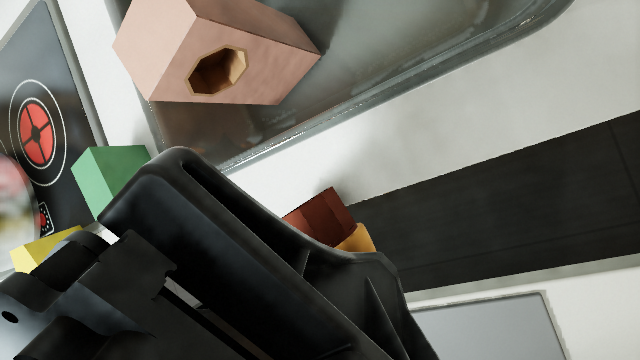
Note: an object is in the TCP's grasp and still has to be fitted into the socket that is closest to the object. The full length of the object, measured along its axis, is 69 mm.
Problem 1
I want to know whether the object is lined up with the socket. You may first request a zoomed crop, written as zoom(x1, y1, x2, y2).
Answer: zoom(120, 0, 440, 320)
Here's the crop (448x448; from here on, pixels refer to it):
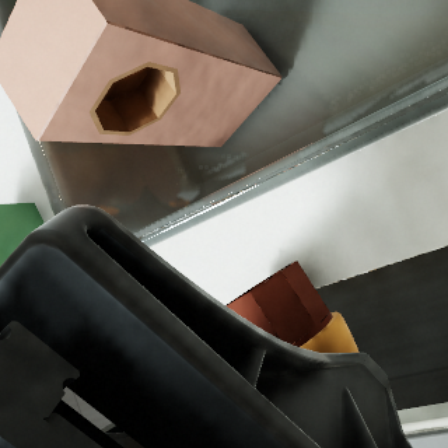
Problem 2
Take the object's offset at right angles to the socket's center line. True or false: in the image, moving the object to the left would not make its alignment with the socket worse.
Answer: False
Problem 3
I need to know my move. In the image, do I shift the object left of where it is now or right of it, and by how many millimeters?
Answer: Right of it, 1.8 mm
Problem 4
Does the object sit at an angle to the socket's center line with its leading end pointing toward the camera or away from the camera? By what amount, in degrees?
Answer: 8° toward
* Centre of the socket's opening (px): x=138, y=101
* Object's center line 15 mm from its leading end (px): x=281, y=320
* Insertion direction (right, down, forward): [-0.57, -0.81, 0.15]
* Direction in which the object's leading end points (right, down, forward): [-0.56, -0.83, 0.02]
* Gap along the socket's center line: 0.0815 m
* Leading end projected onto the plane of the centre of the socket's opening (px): x=134, y=104
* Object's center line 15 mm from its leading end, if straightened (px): x=282, y=320
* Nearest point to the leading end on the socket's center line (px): x=261, y=280
